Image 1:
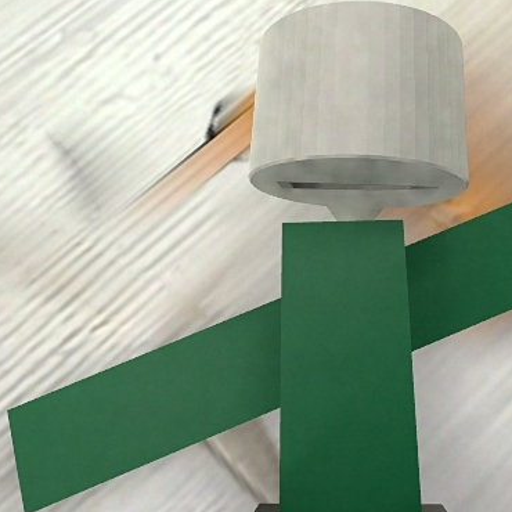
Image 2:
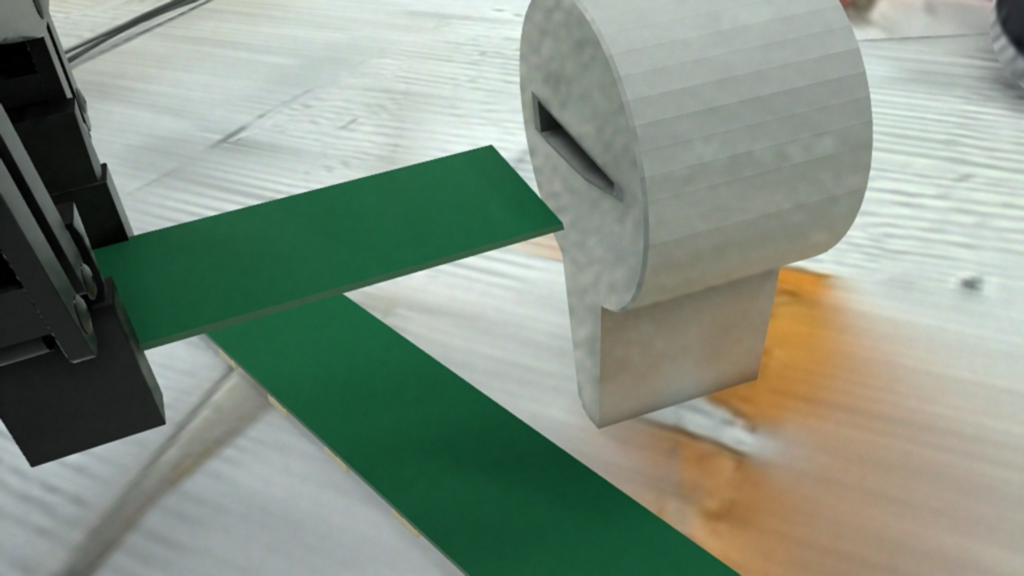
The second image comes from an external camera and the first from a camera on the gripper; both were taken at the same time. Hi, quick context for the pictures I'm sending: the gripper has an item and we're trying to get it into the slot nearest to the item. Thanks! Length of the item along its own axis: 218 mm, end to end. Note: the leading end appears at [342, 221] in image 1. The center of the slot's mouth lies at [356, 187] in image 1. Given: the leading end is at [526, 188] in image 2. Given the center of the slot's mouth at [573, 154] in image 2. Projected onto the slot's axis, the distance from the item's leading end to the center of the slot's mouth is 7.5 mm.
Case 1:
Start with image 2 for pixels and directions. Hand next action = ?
Swing the item's tail end 3° away from the camera, pivoting on its leading end. Shift the item 4 mm up in the image and 6 mm towards the camera. Then guide it straight in.
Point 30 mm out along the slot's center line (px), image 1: [353, 314]
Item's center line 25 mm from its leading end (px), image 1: [345, 324]
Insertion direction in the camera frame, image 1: [0.05, -0.94, 0.33]
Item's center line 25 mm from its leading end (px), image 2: [385, 226]
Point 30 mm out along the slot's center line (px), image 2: [396, 197]
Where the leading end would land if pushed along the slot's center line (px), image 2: [567, 178]
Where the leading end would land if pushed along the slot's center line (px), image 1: [343, 192]
